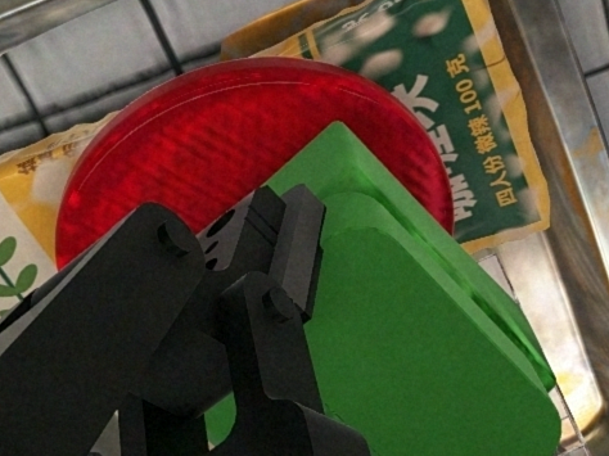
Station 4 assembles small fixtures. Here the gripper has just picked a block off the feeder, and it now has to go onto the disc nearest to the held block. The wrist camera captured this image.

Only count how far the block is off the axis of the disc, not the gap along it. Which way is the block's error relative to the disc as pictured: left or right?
Right

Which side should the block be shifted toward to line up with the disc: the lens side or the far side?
the far side

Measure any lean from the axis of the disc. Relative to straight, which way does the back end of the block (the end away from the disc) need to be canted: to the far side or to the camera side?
Far side

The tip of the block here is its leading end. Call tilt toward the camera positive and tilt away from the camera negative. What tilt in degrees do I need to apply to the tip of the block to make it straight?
+15°

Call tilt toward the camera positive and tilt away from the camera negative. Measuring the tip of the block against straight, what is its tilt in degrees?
-15°
